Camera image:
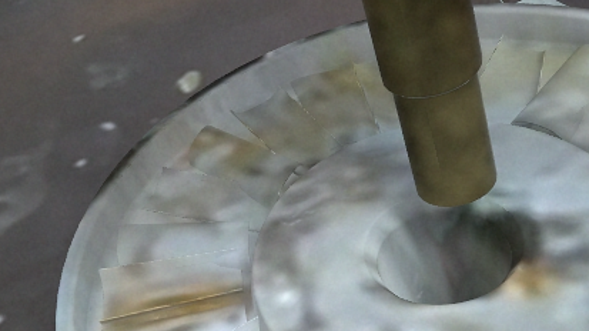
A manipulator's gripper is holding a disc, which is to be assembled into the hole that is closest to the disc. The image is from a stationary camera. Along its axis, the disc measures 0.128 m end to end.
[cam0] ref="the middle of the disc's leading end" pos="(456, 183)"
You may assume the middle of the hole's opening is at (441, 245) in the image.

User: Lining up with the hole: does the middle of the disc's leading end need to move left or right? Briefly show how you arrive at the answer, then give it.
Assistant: Leading end at (456, 183), hole at (441, 245)
Gap along the axis ≈ 6.5 mm
Pushed straight in, it lands at (459, 211)
Its miss has a component of 20.1 px right
Scale that way ≈ 6.15 px/mm
Offset = 20.1 / 6.15 = 3.3 mm
Answer: Left
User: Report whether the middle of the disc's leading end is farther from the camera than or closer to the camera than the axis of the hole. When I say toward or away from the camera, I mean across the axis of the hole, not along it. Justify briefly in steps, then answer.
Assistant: Leading end at (456, 183), hole at (441, 245)
Gap along the axis ≈ 6.5 mm
Pushed straight in, it lands at (459, 211)
Its miss has a component of 31.8 px farther from the camera
Scale that way ≈ 4.24 px/mm
Offset = 31.8 / 4.24 = 7.5 mm
Answer: Farther
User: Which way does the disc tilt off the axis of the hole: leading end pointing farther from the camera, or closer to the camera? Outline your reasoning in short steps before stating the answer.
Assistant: If it were straight, the disc would be seen about 47° from end-on
It's seen about 54° from end-on
Its rear end leans 54 - 47 = 7° farther from the camera, so its leading end points closer to the camera
Answer: Closer
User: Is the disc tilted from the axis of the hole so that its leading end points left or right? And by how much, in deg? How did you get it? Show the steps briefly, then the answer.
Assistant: Leading end at (456, 183)
30 mm back along its center line: (421, 23)
If it were straight, that would be at (444, 32)
The difference has a component of 21.5 px left
At about 6.97 px/mm, that's 21.5 / 6.97 = 3.1 mm
Its rear end leans asin(3.1 / 30) = 6° that way, so its leading end points right
Answer: Right, 6 deg
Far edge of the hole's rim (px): (437, 192)
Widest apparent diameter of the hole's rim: 157 px
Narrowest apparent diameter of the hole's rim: 110 px
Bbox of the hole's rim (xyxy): [365, 192, 521, 302]
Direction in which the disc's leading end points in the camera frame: [0.31, 0.76, 0.57]
